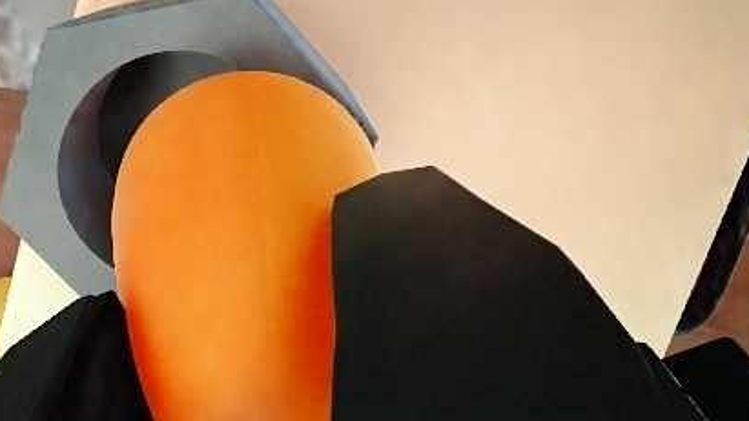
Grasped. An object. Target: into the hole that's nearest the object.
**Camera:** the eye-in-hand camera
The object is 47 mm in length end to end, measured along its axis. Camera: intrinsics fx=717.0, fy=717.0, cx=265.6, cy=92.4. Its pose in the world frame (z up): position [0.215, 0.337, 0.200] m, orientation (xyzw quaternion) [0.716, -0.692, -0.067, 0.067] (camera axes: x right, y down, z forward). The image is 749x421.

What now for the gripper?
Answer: Tilt the object's back end 7.3 degrees to the left and 12.7 degrees nearer to the camera, pivoting on its leading end. Move the object 9.8 mm to the left and 2.4 mm further from the camera. Then guide it straight in.
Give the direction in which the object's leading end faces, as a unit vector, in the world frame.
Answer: [0.24, 0.08, -0.97]
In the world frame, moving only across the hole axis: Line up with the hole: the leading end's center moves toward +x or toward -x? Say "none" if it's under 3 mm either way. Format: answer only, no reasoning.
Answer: none
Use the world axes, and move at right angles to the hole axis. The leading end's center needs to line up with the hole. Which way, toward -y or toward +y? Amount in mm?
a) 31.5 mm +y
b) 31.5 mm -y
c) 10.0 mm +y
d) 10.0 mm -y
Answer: c
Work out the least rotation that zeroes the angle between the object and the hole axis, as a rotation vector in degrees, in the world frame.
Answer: [-5, 14, 0]
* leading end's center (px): (250, 188)
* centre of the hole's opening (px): (184, 176)
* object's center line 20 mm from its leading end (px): (259, 281)
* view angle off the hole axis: 18.7 degrees
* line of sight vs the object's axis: 32.5 degrees
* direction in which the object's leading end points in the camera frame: [-0.07, -0.42, 0.91]
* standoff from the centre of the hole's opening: 5.6 mm
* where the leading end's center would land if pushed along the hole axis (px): (251, 176)
